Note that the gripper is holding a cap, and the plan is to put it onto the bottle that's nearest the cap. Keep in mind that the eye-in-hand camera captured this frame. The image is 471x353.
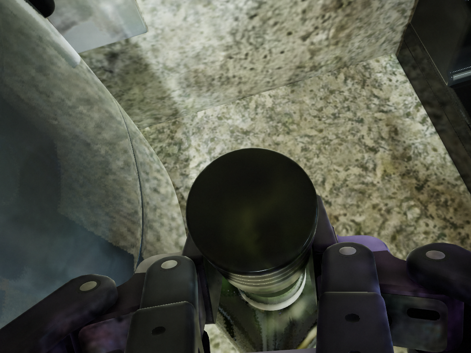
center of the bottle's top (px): (267, 261)
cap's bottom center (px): (261, 243)
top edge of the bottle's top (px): (266, 227)
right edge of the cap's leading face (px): (311, 241)
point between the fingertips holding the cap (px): (261, 227)
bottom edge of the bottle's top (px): (268, 297)
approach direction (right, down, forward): [0.11, 0.38, 0.92]
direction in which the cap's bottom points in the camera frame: [0.12, 0.36, 0.93]

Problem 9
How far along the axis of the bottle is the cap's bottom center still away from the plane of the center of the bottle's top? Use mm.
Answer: Unclear from nearly end-on: roughly 35 to 54 mm. A side view would settle it.
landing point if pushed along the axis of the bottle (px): (266, 267)

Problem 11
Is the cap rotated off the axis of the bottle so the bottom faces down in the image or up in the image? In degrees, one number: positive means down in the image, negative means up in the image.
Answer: -1

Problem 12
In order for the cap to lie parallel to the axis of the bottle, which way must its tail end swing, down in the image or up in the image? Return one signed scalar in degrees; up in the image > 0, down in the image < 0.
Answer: 1

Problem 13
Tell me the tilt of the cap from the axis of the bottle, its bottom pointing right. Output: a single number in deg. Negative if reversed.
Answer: 1

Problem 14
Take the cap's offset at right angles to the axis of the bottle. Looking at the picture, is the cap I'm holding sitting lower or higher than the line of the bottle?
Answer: lower

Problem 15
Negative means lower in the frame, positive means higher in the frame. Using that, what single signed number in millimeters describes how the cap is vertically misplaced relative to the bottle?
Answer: -2 mm
